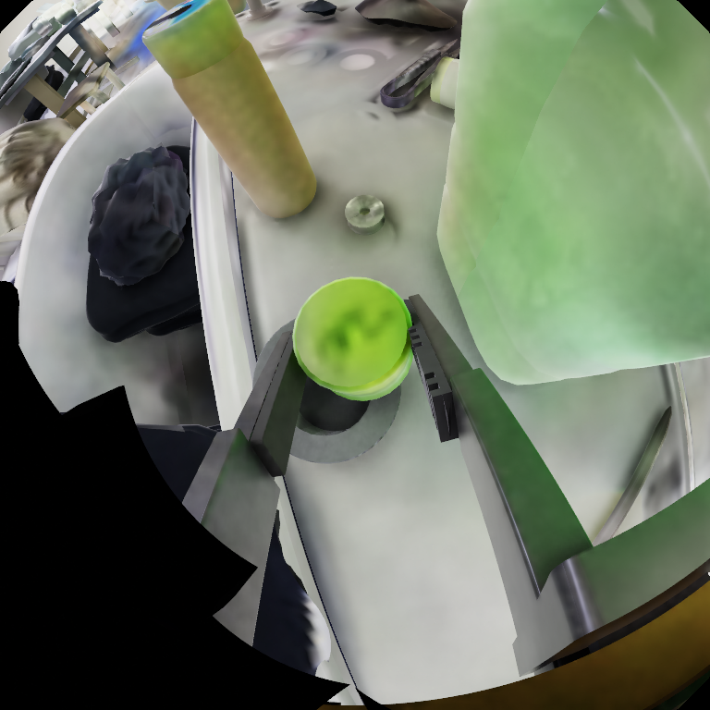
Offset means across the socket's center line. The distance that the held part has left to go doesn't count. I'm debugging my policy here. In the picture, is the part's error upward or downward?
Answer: Upward
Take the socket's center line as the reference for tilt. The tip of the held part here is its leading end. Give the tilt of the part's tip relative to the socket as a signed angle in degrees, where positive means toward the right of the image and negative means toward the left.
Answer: +3°
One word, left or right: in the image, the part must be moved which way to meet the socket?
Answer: left
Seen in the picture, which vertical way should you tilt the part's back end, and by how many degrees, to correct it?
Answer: Down, 3°
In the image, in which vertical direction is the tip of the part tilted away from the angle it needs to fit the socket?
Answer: Down
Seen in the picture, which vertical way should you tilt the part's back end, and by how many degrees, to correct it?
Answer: Down, 3°
